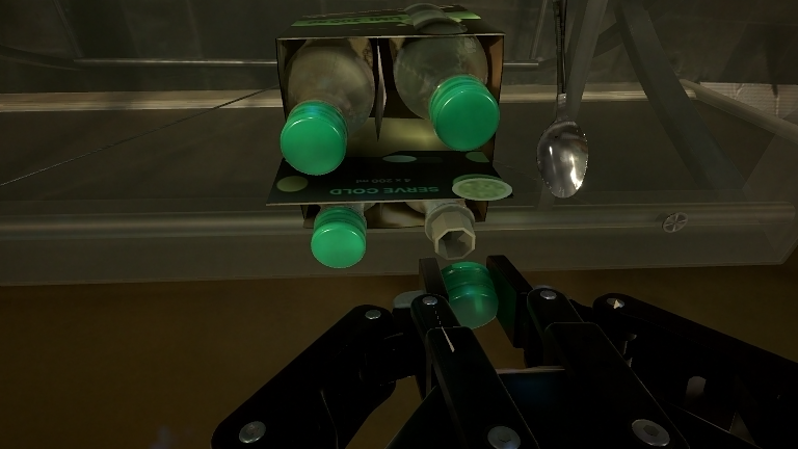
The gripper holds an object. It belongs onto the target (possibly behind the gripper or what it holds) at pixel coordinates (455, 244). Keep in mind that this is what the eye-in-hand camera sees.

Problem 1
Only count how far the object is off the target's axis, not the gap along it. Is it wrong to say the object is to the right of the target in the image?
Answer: Yes
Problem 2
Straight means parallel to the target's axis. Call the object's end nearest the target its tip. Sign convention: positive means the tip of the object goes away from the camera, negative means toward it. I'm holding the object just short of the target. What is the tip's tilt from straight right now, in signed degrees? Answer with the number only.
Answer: -7
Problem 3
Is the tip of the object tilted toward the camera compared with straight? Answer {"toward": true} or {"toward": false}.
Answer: {"toward": true}
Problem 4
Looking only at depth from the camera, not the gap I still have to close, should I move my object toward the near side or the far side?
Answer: Toward the near side.
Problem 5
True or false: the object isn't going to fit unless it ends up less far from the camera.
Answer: True
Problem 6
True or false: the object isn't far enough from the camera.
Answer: False
